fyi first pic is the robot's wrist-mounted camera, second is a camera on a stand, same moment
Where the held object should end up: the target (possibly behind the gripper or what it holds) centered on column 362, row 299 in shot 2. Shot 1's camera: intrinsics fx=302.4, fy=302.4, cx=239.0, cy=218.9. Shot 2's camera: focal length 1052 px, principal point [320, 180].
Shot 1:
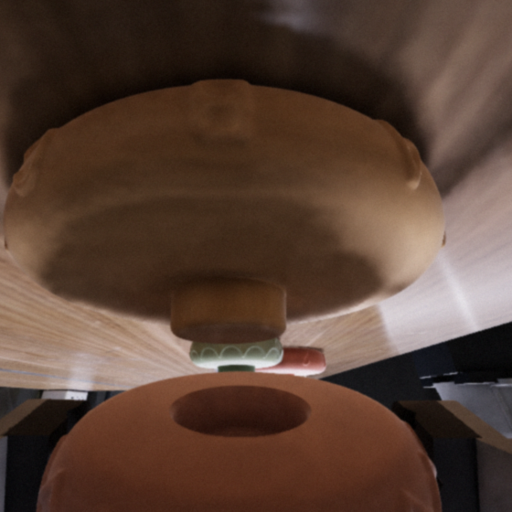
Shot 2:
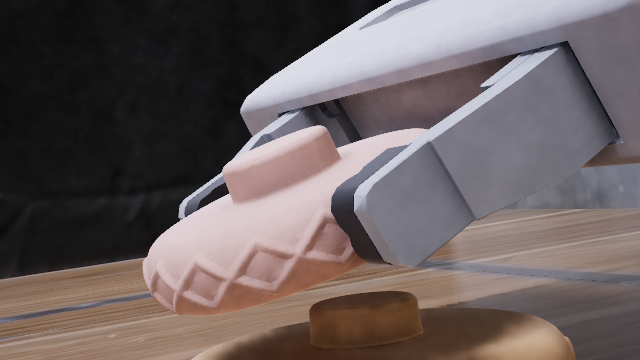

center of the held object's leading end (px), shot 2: [316, 250]
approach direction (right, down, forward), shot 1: [-0.01, -0.86, 0.52]
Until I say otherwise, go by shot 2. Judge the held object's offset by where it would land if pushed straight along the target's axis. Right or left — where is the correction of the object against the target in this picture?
Right
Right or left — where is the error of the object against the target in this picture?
Left
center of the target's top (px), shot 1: [228, 335]
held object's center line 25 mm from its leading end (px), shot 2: [274, 150]
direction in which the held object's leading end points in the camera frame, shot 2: [0.38, 0.91, 0.14]
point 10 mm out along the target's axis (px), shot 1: [228, 386]
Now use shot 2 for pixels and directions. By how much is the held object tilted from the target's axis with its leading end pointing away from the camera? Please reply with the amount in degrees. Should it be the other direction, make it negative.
7
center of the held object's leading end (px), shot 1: [240, 405]
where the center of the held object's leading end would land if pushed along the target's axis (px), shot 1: [239, 343]
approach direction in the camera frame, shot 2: [0.12, 0.99, 0.02]
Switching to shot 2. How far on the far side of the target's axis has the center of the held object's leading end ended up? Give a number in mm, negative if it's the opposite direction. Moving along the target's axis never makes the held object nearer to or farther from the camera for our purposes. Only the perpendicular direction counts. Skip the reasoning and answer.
-7.1
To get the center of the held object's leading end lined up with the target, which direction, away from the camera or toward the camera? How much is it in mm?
away, 7.1 mm
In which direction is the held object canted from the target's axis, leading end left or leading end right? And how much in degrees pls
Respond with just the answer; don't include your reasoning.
right, 16°
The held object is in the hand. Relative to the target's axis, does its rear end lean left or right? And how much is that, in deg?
left, 16°
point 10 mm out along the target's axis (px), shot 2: [357, 257]
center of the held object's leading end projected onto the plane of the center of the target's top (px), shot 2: [323, 308]
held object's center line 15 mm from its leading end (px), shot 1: [240, 481]
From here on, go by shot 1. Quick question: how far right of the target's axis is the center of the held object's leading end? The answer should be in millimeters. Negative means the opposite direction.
2.6
